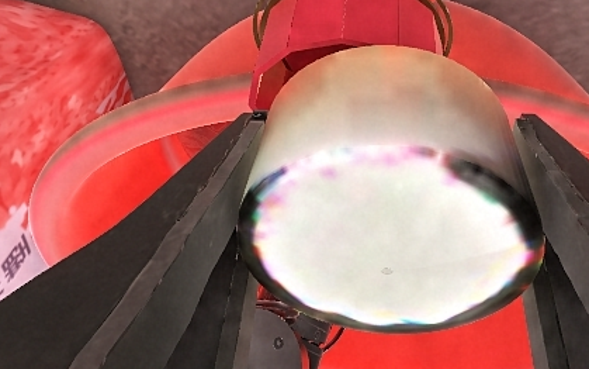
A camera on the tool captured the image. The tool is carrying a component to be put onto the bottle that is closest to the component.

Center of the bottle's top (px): (346, 108)
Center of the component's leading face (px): (385, 139)
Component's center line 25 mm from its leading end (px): (385, 272)
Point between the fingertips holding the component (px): (386, 139)
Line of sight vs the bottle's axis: 54°
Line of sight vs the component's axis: 48°
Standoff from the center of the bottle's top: 6.4 mm
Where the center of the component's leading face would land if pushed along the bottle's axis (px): (386, 110)
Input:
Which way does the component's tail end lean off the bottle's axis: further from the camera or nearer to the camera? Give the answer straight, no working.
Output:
Nearer
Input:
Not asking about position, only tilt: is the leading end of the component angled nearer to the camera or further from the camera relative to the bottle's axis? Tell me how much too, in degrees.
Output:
Further, 10°
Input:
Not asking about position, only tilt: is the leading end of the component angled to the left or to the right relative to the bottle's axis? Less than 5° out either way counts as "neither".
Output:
neither
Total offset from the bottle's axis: 7.9 mm
